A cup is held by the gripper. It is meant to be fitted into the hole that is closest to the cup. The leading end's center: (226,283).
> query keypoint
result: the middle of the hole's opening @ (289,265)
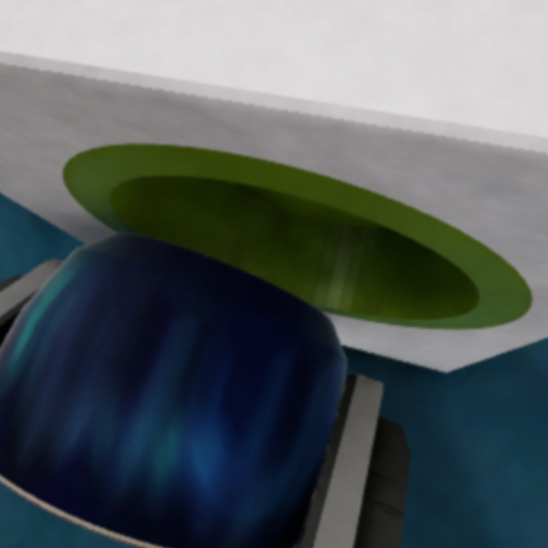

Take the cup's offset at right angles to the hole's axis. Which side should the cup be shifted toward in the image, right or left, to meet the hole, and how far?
Right, 11 mm
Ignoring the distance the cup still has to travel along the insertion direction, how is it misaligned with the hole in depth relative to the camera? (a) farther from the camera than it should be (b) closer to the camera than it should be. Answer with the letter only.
a
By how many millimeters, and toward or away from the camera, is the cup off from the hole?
17 mm away from the camera.
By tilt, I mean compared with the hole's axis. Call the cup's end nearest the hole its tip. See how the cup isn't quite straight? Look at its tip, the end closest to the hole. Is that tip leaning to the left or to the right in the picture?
Right
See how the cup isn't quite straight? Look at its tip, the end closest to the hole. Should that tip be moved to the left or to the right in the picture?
Left
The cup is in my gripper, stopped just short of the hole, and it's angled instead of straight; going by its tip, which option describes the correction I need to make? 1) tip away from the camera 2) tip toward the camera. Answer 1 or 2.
1
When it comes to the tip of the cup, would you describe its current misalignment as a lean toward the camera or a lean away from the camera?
Toward
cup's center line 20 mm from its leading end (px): (183,378)
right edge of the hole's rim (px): (455,316)
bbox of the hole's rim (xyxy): [109, 176, 479, 319]
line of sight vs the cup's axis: 83°
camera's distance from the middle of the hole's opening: 8.1 cm
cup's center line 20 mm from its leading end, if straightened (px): (192,381)
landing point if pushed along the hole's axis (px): (231,268)
